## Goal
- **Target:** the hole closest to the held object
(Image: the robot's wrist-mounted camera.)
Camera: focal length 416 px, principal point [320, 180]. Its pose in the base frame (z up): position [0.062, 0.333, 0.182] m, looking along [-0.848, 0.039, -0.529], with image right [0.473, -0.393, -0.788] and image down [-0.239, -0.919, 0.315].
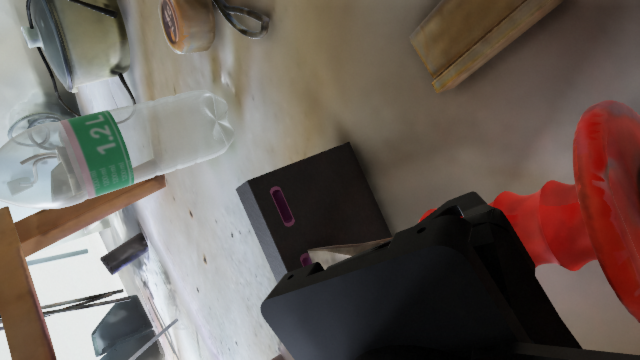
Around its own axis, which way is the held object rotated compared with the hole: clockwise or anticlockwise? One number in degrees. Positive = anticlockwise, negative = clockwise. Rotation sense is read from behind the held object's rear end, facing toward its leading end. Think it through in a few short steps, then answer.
Across its leading end, its midline runs from [307, 250] to [320, 281]
Matched to the hole, that would run from [307, 250] to [320, 280]
So it's rolled about 1° clockwise
Final answer: -1
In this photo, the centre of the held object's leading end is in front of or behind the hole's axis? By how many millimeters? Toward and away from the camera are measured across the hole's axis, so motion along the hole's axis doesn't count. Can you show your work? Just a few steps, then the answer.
Leading end at [314, 265], hole at [312, 273]
Gap along the axis ≈ 4.9 mm
Pushed straight in, it lands at [310, 266]
Its miss has a component of 0.7 px toward the viewer
Scale that way ≈ 1.27 px/mm
Offset = 0.7 / 1.27 = 0.6 mm
Final answer: 0.6 mm in front
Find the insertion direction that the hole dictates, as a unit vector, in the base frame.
[-1.00, 0.00, 0.00]
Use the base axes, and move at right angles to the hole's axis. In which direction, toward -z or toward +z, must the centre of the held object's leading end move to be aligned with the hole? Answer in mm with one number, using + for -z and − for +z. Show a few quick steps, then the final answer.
Move toward the bottom of the picture ≈ 5.1 mm, along [0.00, -0.95, 0.32]
Move away from the viewer ≈ 0.6 mm, along [0.00, -0.32, -0.95]
z: 5.1 × 0.32 + 0.6 × -0.95 = 1.1 mm
Final answer: -1.1
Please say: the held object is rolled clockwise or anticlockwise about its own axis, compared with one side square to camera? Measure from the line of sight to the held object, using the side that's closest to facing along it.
anticlockwise
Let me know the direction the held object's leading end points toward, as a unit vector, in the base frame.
[-0.99, 0.03, 0.12]
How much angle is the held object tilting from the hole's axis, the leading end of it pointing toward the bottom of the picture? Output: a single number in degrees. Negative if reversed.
1
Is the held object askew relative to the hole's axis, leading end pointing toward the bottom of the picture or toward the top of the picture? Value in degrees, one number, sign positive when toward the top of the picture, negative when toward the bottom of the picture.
-1
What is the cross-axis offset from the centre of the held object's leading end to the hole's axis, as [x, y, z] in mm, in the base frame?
[0.0, -5.0, 1.1]
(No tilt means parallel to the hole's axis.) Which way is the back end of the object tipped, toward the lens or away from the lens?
Away from the lens
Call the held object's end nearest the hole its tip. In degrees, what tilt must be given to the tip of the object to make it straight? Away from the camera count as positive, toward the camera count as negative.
+7°
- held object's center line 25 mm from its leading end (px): [335, 262]
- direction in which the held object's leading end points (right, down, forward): [-0.58, 0.25, 0.78]
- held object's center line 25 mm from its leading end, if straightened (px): [332, 263]
